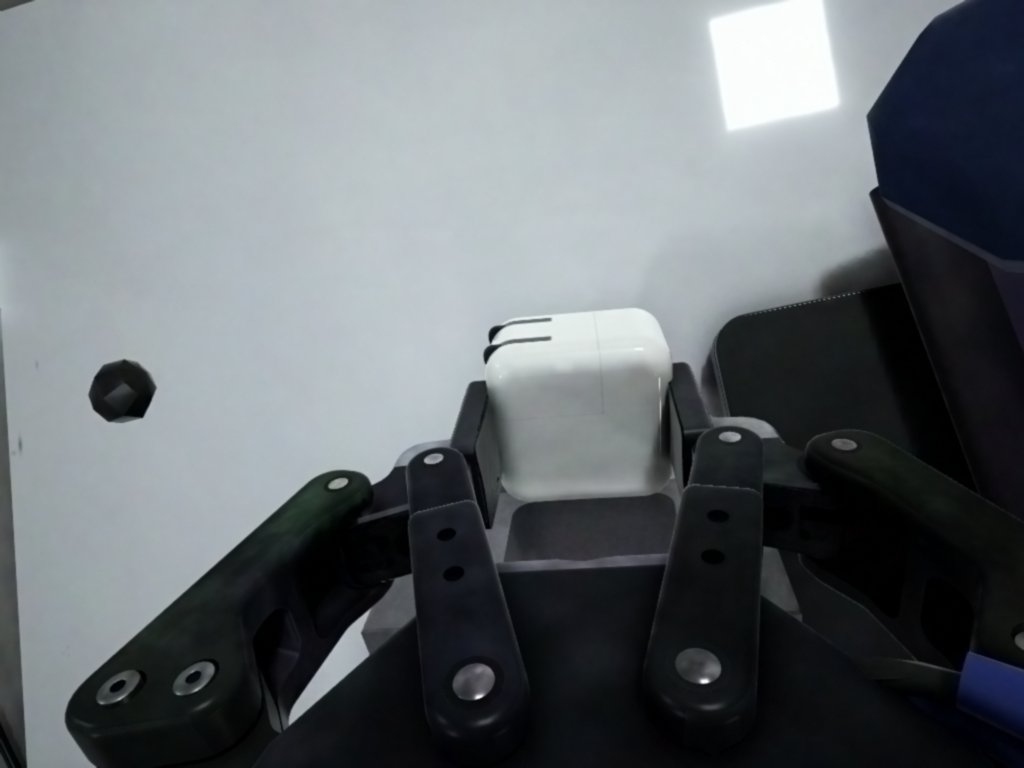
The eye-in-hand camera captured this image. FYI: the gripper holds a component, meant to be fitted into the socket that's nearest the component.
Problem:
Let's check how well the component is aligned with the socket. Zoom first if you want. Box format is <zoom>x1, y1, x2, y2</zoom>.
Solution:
<zoom>410, 330, 750, 670</zoom>
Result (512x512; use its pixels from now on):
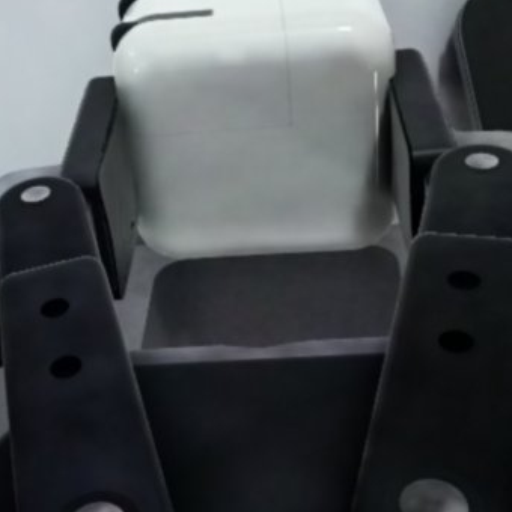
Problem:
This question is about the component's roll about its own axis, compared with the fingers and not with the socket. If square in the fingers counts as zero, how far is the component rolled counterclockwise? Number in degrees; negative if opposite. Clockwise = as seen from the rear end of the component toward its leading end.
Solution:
0.9
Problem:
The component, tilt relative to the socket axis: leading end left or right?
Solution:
left
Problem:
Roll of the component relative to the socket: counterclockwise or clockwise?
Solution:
counterclockwise
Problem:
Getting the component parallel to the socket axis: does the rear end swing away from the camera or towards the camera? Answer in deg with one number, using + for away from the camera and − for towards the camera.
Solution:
1.2
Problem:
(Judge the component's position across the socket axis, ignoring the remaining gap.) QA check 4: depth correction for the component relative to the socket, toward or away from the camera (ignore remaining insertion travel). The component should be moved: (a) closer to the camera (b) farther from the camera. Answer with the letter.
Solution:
a
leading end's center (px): (264, 219)
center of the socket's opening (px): (272, 303)
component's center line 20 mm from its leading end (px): (257, 126)
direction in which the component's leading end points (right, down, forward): [0.12, 0.89, 0.45]
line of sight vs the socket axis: 50.7 degrees
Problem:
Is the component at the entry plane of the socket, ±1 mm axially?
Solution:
no
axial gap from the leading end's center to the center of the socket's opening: 12.4 mm
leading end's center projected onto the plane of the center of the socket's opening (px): (273, 271)
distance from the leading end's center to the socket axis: 9.2 mm
